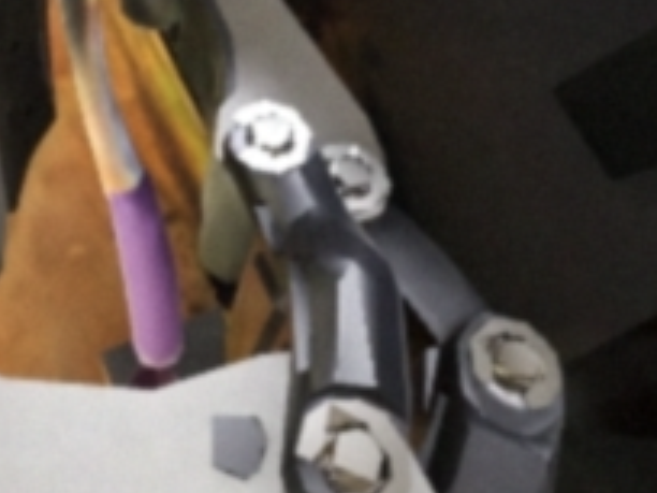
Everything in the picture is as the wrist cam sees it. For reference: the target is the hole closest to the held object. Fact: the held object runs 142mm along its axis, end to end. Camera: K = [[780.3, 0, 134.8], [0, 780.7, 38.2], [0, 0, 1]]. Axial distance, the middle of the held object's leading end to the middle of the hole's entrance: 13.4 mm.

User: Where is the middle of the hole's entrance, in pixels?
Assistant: (154, 388)
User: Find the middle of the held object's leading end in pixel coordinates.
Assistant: (159, 346)
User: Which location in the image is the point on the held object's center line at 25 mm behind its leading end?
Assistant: (152, 288)
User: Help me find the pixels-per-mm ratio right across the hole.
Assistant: 3.7
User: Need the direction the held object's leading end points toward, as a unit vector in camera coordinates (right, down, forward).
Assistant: [0.08, 0.79, 0.60]
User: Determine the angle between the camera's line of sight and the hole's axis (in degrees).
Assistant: 27
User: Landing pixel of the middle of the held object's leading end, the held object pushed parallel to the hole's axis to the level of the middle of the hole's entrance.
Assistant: (161, 372)
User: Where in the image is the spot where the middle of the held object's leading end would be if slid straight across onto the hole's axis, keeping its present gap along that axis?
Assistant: (150, 361)
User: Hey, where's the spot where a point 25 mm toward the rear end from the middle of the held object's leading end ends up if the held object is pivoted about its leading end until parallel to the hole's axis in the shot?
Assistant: (153, 290)
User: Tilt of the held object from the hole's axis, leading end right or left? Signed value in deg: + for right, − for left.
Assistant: 0
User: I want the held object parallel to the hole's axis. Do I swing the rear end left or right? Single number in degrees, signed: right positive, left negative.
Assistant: 0
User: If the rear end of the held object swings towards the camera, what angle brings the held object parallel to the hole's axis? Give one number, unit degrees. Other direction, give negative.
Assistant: +1
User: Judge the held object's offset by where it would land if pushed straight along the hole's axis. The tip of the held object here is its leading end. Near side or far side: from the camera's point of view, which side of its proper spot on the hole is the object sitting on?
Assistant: Far side
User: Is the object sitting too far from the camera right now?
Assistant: Yes
